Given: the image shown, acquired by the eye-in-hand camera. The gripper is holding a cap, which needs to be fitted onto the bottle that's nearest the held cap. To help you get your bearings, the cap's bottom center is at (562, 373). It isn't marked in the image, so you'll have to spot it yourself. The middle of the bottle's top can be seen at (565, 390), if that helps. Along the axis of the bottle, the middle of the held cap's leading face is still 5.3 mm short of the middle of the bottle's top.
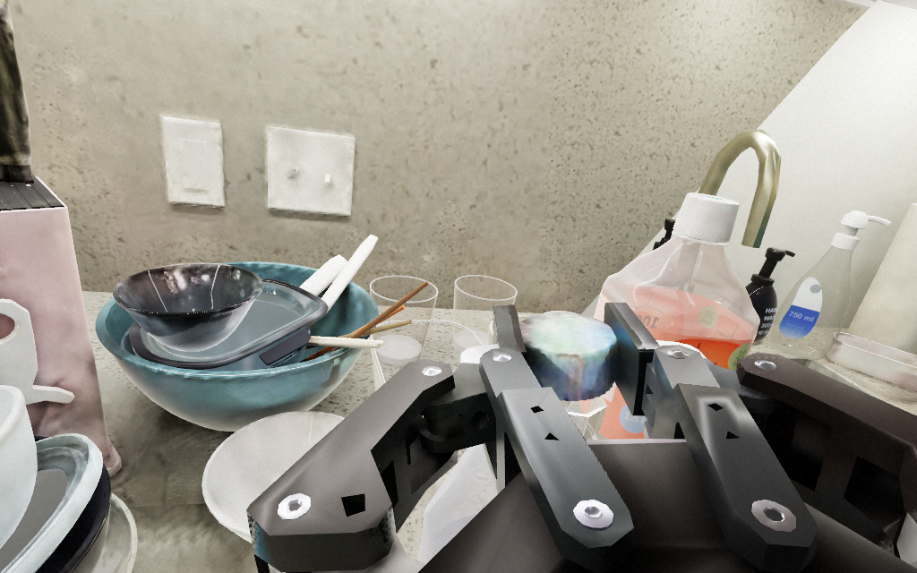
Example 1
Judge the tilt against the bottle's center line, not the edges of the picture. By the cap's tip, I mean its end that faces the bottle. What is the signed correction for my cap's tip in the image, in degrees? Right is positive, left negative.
-10°
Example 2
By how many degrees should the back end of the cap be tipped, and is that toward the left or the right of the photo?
10°, toward the right.
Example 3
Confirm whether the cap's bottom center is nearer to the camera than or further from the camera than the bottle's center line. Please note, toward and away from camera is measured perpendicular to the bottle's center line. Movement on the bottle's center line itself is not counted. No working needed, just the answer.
further
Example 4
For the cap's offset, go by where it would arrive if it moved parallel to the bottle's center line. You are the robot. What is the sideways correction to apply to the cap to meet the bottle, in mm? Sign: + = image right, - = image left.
+2 mm
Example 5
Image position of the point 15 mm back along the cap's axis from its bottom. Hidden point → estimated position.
(565, 333)
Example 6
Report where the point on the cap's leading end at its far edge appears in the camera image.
(568, 351)
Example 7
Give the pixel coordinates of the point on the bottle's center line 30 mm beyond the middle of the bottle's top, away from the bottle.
(586, 311)
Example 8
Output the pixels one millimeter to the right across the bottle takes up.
3.0
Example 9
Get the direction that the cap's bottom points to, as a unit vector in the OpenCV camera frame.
[0.02, 0.94, 0.35]
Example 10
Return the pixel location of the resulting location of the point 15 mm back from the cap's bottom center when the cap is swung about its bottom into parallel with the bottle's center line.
(572, 334)
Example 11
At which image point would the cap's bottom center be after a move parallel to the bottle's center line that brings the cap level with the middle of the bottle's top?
(559, 386)
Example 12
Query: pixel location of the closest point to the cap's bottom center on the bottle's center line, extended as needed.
(568, 377)
